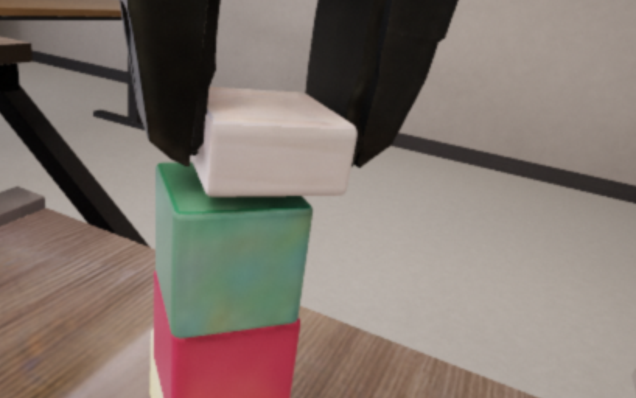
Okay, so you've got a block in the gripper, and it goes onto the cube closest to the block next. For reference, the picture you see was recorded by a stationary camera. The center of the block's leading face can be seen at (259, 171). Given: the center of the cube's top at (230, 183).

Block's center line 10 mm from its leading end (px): (264, 127)
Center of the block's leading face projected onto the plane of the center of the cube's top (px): (258, 183)
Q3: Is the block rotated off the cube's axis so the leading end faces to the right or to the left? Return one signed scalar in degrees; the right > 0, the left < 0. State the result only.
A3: -0.6
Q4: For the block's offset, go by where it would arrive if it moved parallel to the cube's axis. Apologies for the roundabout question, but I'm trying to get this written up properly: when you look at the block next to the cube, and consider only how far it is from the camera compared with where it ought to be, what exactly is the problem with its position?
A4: It's too far from the camera
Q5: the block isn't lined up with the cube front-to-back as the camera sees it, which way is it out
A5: back, away from the camera
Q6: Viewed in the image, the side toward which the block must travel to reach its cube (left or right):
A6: Left
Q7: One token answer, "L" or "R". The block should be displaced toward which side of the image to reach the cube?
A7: L
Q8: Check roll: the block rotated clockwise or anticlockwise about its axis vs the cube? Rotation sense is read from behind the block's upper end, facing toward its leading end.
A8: Clockwise
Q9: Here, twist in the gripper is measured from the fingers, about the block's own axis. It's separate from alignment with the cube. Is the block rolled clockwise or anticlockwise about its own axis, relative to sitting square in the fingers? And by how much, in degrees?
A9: Clockwise, 1.4°
